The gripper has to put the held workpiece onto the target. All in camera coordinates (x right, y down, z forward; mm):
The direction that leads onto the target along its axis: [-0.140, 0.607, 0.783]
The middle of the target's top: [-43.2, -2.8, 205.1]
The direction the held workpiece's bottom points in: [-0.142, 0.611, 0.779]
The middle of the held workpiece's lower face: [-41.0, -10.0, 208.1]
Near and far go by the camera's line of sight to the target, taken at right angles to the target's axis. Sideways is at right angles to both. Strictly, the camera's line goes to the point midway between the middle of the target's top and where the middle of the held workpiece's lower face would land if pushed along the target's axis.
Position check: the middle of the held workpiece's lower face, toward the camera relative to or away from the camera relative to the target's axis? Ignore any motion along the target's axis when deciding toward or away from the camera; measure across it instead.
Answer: Away
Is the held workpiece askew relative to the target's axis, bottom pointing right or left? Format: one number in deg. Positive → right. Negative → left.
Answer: 0
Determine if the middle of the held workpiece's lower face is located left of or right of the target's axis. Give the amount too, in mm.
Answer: Right, 2.9 mm
